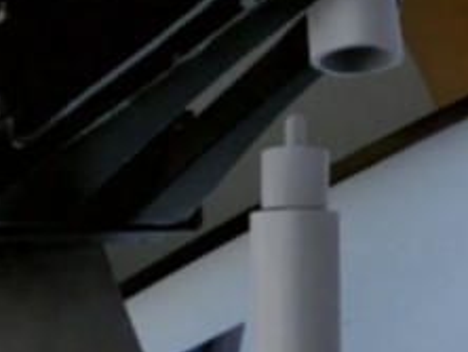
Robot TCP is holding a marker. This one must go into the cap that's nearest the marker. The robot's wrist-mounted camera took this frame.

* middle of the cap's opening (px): (357, 60)
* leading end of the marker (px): (295, 114)
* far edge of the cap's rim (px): (356, 73)
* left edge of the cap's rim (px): (319, 63)
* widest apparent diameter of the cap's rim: 75 px
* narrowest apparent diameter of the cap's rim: 26 px
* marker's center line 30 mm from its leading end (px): (296, 305)
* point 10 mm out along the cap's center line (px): (363, 124)
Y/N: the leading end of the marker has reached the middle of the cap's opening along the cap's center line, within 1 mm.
no
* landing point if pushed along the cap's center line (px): (292, 79)
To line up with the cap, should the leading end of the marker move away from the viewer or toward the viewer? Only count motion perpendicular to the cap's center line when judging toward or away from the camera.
toward
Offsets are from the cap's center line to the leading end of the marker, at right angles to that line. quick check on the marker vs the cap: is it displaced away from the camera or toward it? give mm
away from the camera, 6 mm
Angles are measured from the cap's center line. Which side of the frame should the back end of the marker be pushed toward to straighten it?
Right
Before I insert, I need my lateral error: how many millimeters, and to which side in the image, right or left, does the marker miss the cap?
10 mm, left
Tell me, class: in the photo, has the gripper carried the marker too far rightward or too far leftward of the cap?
It has carried it too far leftward.
